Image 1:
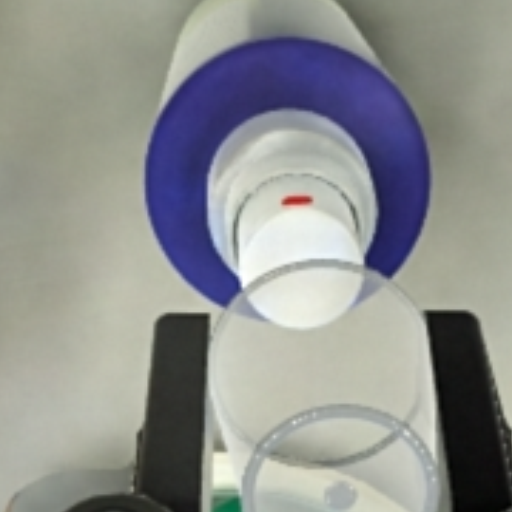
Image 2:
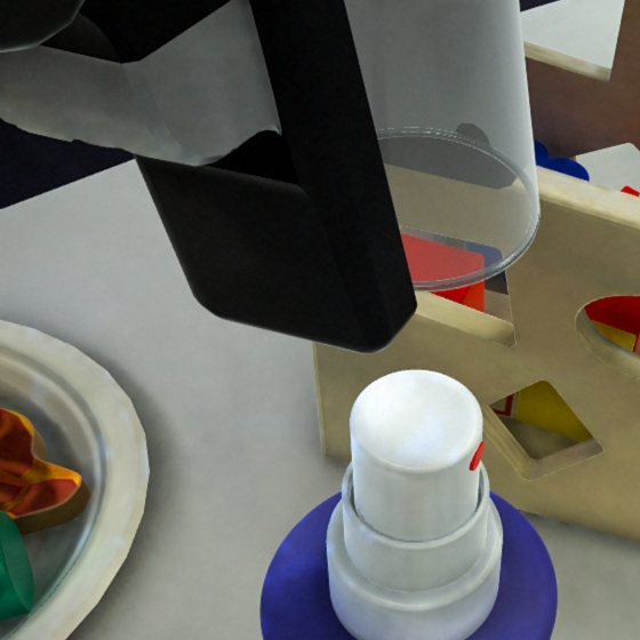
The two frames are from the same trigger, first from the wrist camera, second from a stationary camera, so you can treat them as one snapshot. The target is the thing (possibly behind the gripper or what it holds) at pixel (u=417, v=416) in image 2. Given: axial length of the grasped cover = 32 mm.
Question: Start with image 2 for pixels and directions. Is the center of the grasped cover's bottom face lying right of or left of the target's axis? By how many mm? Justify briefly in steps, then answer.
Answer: Leading end at (419, 207), target at (417, 416)
Gap along the axis ≈ 38.6 mm
Pushed straight on, it lands at (414, 417)
Its miss has a component of 2.9 px left
Scale that way ≈ 7.6 px/mm
Offset = 2.9 / 7.6 = 0.4 mm
Final answer: 0.4 mm left
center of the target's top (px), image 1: (302, 270)
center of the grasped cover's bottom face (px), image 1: (320, 365)
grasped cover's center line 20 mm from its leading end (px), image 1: (332, 443)
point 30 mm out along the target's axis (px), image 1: (313, 339)
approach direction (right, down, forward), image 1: [-0.06, -0.39, 0.92]
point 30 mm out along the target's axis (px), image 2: (421, 262)
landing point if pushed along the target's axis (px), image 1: (304, 272)
